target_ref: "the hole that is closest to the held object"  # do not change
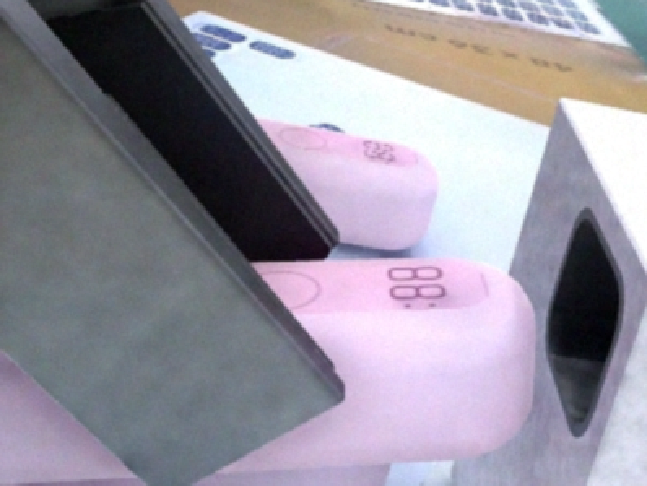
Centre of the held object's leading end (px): (532, 351)
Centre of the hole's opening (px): (581, 317)
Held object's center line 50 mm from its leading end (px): (207, 364)
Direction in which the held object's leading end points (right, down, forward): [0.99, -0.01, 0.16]
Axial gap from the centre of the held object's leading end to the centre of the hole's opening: 5.8 mm
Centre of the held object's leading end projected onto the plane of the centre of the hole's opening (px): (567, 356)
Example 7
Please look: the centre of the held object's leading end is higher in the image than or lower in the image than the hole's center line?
Lower
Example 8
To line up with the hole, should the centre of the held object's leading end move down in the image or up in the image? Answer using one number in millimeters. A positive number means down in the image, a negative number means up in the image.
-6.3
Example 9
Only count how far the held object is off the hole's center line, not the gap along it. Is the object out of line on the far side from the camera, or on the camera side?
On the far side from the camera, 4.4 mm.
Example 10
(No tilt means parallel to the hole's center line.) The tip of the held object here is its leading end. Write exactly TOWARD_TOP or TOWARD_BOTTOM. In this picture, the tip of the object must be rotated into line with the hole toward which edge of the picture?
TOWARD_BOTTOM
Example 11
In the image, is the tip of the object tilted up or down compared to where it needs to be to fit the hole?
up
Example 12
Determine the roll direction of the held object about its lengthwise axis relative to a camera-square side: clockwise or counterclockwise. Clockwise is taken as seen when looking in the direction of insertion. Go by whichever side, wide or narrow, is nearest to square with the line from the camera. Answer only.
Clockwise
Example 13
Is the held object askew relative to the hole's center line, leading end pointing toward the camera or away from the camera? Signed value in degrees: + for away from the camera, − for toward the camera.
-6.1
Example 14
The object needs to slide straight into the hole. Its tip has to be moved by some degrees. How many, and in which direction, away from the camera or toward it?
6.1 degrees, away from the camera.
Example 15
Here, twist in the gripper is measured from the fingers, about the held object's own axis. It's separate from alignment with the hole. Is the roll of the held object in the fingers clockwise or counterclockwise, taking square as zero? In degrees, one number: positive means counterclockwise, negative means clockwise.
7.3
